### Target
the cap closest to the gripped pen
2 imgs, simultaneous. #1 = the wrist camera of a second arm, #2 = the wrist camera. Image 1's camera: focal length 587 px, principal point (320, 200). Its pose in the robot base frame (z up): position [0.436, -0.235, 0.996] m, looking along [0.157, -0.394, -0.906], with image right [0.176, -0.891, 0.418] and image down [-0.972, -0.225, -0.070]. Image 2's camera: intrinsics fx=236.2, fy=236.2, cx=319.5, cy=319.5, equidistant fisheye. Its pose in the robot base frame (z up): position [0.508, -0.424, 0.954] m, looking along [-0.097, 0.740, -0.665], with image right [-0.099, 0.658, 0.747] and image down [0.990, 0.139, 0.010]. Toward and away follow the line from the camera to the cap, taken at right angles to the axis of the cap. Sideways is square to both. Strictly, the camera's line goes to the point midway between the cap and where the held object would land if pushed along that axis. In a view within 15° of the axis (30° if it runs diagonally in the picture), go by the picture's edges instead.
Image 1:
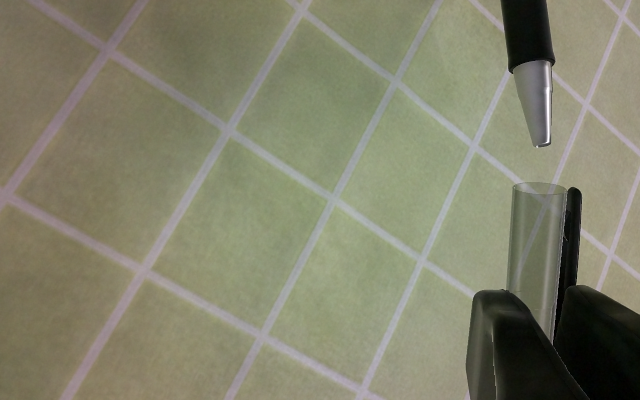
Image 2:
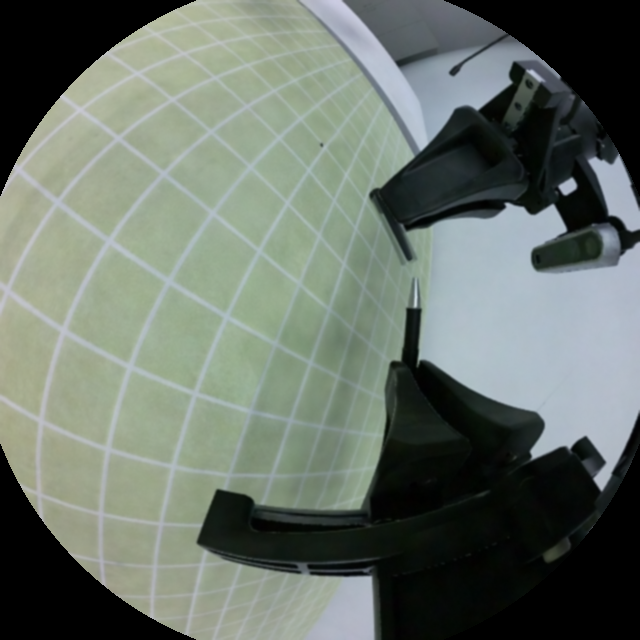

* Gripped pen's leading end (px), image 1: (542, 145)
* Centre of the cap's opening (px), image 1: (539, 188)
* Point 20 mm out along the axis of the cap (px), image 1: (548, 80)
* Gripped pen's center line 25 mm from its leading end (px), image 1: (525, 19)
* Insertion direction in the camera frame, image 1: [0.02, 0.96, 0.26]
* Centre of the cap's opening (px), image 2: (409, 262)
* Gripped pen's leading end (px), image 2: (415, 277)
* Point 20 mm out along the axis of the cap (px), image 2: (424, 299)
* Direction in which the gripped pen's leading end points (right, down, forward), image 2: [0.02, -0.99, -0.14]
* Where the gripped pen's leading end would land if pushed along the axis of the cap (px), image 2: (409, 263)
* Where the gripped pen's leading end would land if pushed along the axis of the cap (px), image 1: (538, 187)
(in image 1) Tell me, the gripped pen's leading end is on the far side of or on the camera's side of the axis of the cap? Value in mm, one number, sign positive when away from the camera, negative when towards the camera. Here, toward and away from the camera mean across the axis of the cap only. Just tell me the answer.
0.4
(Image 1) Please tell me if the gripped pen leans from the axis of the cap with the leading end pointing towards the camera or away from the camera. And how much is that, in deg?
Towards, 22 deg
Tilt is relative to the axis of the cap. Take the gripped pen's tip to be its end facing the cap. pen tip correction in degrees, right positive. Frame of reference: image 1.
-11
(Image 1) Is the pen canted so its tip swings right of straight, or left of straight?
Right
